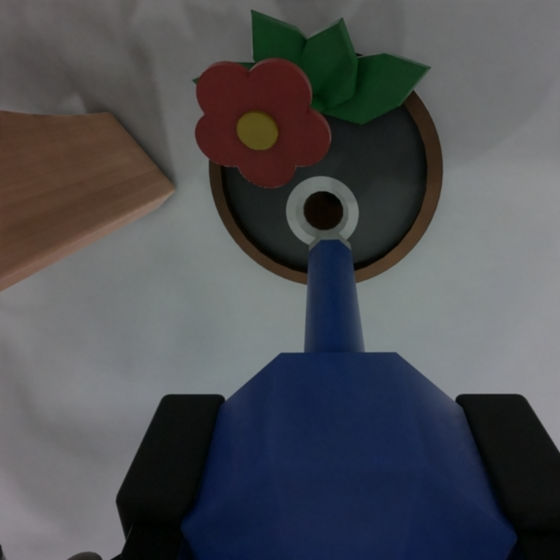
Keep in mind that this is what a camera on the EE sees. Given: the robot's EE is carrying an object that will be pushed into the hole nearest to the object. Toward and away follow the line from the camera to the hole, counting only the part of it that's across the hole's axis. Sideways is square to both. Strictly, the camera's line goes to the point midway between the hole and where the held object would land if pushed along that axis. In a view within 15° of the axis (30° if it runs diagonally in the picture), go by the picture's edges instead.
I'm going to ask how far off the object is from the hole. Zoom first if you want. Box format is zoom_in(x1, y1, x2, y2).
zoom_in(270, 140, 450, 320)
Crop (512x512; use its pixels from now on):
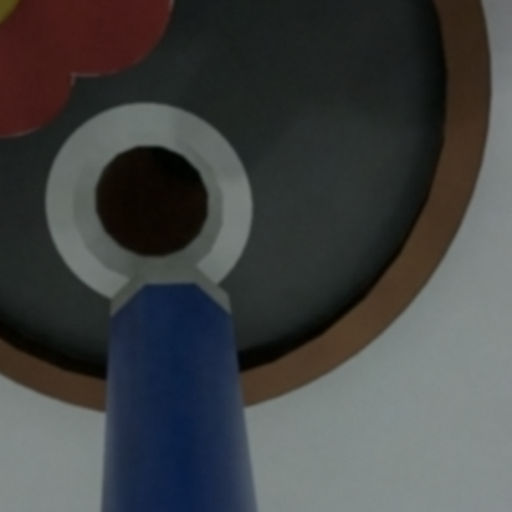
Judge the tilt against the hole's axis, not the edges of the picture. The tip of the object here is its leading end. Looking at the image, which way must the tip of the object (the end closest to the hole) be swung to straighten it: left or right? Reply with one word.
right
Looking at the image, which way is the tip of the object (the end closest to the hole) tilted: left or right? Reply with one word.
left
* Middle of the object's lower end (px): (169, 304)
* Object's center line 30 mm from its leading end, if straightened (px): (99, 445)
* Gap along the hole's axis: 25.3 mm
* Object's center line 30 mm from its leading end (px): (176, 481)
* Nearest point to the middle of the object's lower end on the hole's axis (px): (97, 282)
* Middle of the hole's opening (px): (147, 208)
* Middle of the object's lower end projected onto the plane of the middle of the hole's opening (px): (207, 226)
